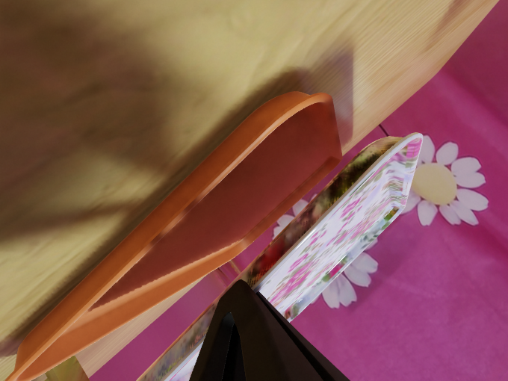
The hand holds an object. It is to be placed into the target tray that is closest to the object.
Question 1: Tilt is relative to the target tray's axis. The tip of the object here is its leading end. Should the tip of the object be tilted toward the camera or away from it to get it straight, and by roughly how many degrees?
Toward the camera, 15°

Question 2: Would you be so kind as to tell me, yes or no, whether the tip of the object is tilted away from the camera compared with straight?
Yes

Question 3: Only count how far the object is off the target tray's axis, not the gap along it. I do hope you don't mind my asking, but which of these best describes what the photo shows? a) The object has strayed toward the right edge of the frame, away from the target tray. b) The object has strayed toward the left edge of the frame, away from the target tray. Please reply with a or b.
a

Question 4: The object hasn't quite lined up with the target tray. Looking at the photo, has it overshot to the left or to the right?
It has overshot to the right.
